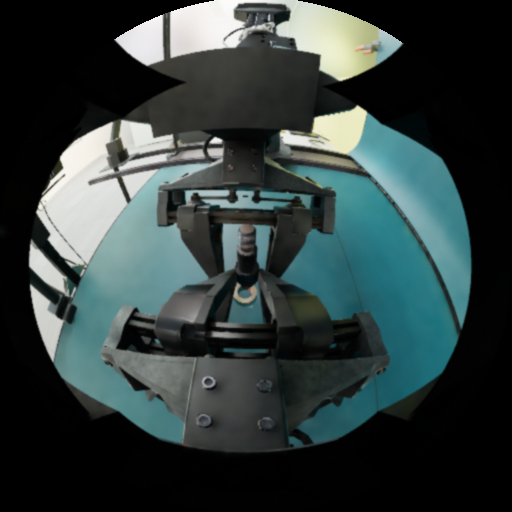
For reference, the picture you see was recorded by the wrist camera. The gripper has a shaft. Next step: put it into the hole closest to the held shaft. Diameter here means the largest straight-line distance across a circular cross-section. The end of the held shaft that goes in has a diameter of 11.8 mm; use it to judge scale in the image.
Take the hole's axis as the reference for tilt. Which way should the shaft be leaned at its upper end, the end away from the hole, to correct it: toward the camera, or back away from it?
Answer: Toward the camera
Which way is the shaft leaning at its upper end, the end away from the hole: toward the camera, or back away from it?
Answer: Back away from it
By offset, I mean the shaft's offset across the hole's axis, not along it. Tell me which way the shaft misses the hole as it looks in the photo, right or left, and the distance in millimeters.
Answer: Right, 2.1 millimeters
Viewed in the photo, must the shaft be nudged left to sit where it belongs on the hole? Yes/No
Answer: Yes
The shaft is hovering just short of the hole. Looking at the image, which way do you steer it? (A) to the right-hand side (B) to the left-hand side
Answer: B
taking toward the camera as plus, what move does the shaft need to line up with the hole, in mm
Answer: -2.3 mm
